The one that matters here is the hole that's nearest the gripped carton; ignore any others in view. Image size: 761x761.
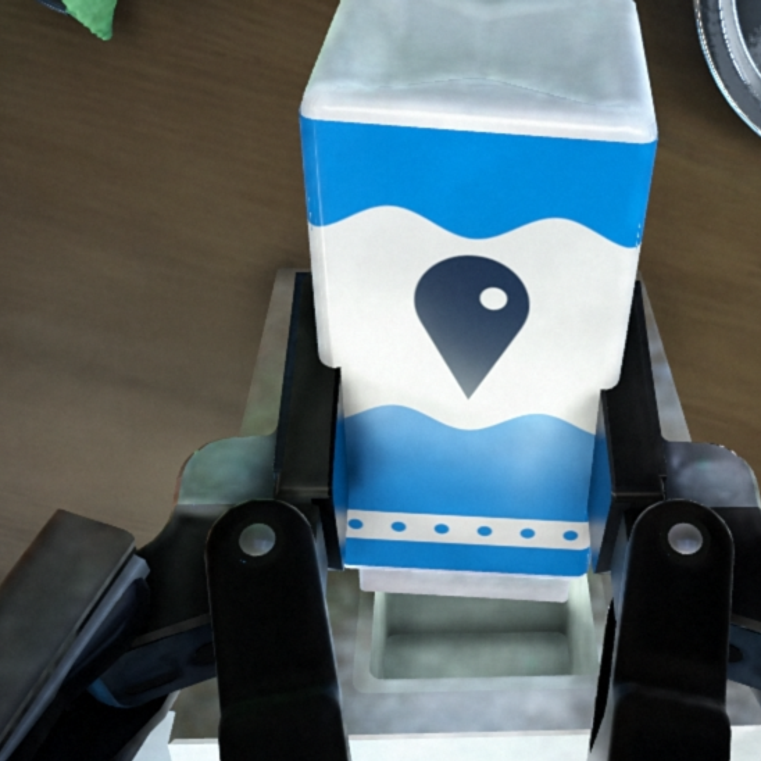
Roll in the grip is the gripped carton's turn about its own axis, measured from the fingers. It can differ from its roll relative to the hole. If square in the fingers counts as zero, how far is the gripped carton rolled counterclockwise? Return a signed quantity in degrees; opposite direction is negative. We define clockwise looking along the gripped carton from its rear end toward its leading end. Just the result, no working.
-5

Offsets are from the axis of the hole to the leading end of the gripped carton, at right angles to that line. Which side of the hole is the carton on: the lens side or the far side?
the lens side

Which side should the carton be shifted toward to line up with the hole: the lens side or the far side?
the far side

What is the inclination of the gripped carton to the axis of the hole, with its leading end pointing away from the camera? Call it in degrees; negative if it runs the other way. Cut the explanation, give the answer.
4

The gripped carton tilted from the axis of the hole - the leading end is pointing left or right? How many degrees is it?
left, 1 degree

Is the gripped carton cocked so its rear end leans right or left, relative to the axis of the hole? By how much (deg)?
right, 1 degree

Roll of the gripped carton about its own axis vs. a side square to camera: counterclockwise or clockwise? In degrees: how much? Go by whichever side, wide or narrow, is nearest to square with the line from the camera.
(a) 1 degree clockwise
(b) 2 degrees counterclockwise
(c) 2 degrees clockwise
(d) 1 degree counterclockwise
c

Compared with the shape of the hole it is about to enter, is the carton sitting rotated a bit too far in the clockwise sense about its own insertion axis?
Yes
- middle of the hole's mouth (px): (482, 590)
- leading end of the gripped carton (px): (464, 593)
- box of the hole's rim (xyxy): [369, 515, 602, 679]
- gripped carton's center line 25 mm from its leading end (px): (467, 499)
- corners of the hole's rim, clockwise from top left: (378, 517), (577, 515), (602, 675), (369, 679)
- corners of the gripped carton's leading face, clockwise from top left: (363, 580), (565, 592), (565, 605), (361, 593)
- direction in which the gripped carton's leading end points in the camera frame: [-0.05, 0.75, 0.66]
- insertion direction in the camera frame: [-0.04, 0.80, 0.60]
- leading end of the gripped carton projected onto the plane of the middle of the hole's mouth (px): (463, 608)
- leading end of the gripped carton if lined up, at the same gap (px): (482, 575)
